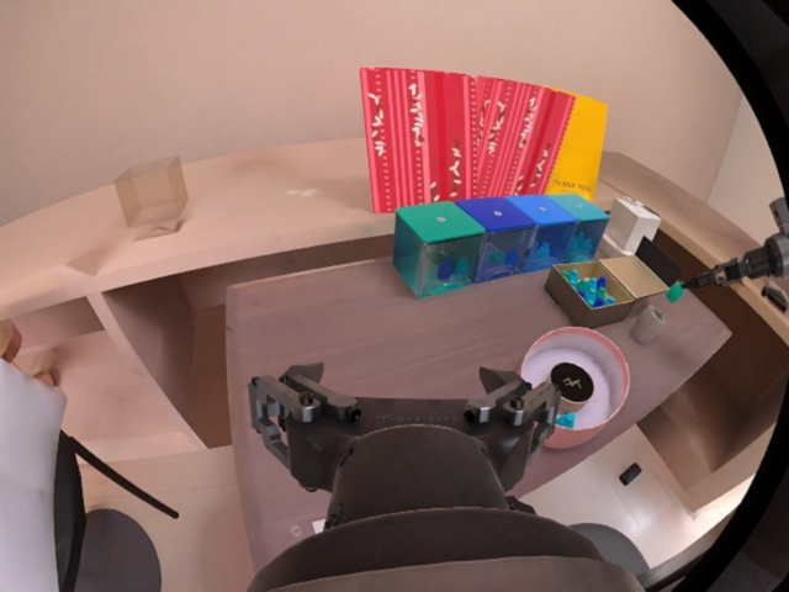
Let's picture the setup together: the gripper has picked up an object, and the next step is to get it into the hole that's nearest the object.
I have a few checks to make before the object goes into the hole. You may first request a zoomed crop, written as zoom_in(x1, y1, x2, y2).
zoom_in(620, 240, 750, 370)
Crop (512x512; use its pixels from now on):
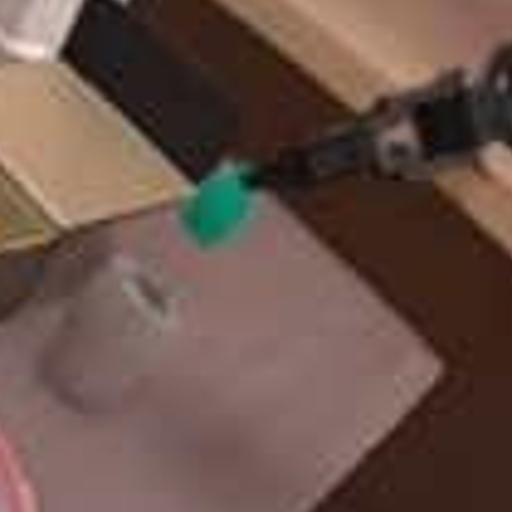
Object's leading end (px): (194, 230)
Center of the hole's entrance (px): (149, 291)
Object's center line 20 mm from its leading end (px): (222, 202)
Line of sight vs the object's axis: 78°
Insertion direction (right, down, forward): [-0.34, 0.68, 0.65]
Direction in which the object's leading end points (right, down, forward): [-0.36, 0.65, 0.67]
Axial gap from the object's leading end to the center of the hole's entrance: 36.8 mm
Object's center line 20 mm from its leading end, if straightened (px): (221, 200)
